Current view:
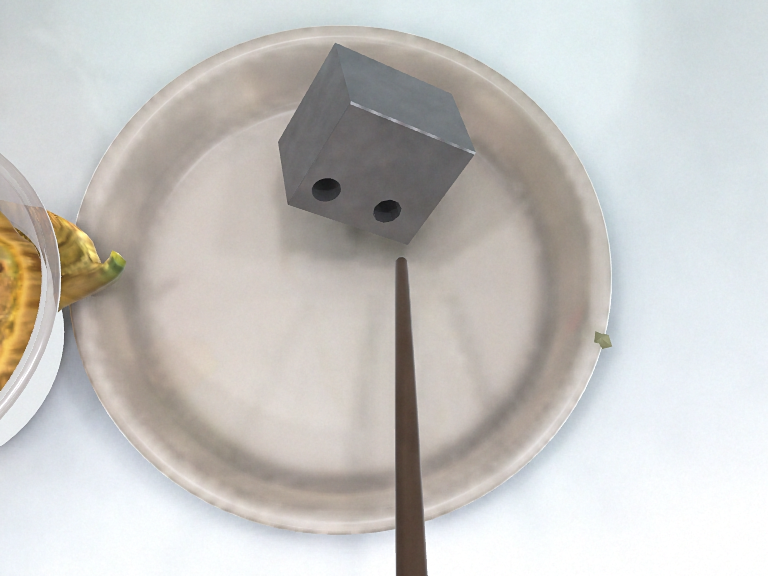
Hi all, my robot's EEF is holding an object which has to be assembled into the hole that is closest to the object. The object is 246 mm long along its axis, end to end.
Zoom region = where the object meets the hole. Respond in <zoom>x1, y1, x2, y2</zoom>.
<zoom>300, 190, 500, 390</zoom>
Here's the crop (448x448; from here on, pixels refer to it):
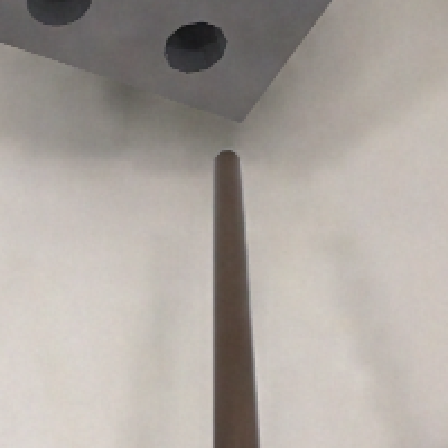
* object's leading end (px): [227, 156]
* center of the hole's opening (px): [195, 47]
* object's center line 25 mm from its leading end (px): [230, 258]
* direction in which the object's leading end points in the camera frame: [0.00, -0.56, 0.83]
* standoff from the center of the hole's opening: 22.3 mm
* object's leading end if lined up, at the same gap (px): [222, 148]
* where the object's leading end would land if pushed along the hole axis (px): [199, 55]

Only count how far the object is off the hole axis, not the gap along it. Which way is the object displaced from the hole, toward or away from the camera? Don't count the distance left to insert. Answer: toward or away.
away

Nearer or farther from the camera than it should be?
farther

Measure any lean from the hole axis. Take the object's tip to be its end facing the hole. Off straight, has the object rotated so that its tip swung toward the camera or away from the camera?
Away from the camera

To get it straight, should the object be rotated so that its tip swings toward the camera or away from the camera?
Toward the camera

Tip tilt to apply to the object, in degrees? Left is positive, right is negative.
+7°

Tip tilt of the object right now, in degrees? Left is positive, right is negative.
-7°
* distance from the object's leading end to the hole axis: 1.8 mm
